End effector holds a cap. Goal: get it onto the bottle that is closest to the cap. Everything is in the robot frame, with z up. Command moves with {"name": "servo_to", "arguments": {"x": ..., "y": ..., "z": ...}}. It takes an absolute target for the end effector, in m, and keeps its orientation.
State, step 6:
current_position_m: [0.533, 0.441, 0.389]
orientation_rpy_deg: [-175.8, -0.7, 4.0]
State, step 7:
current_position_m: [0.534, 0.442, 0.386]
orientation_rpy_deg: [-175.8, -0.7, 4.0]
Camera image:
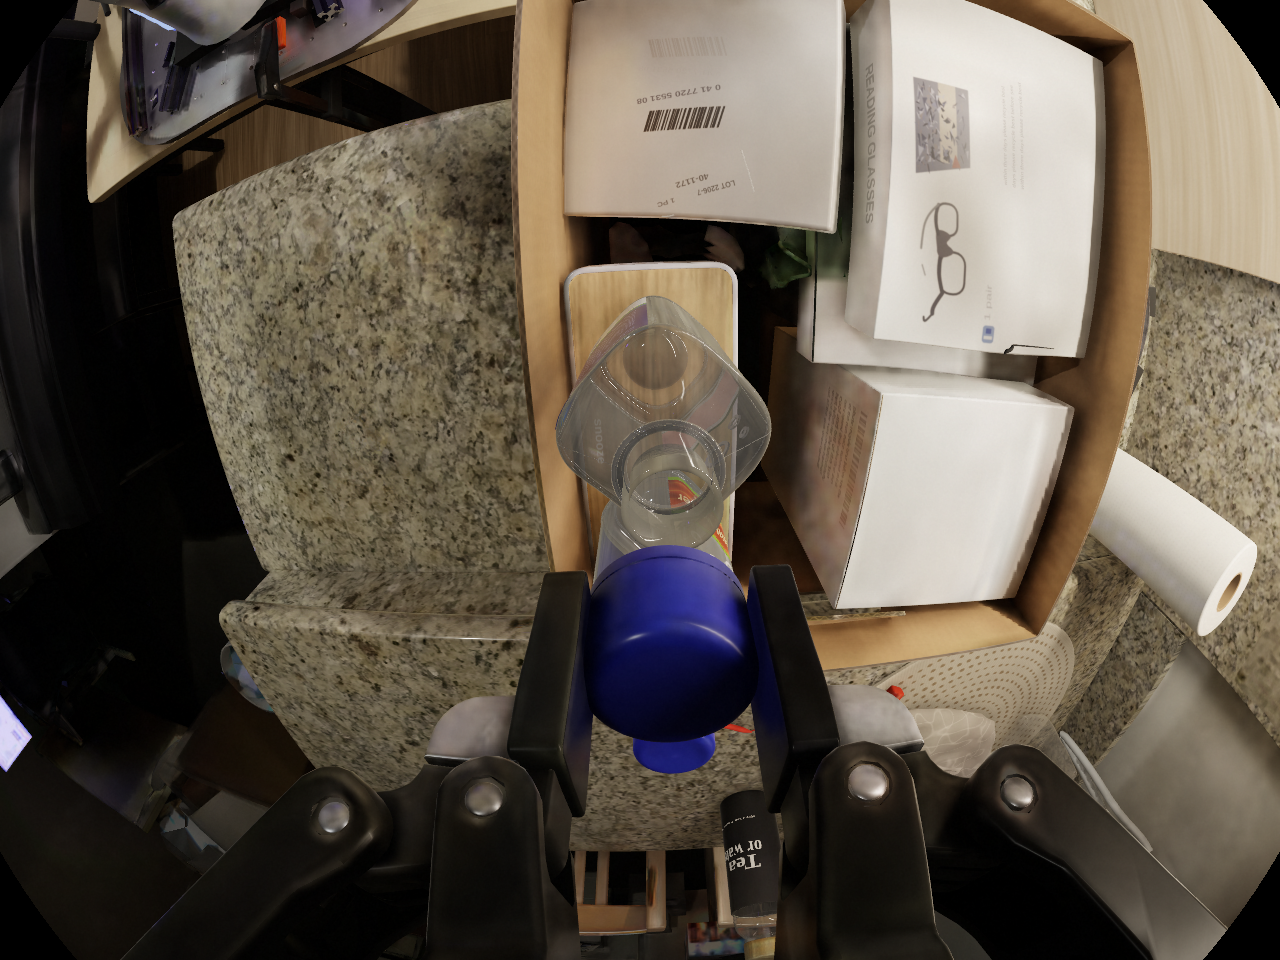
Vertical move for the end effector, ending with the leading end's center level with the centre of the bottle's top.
{"name": "servo_to", "arguments": {"x": 0.534, "y": 0.442, "z": 0.353}}
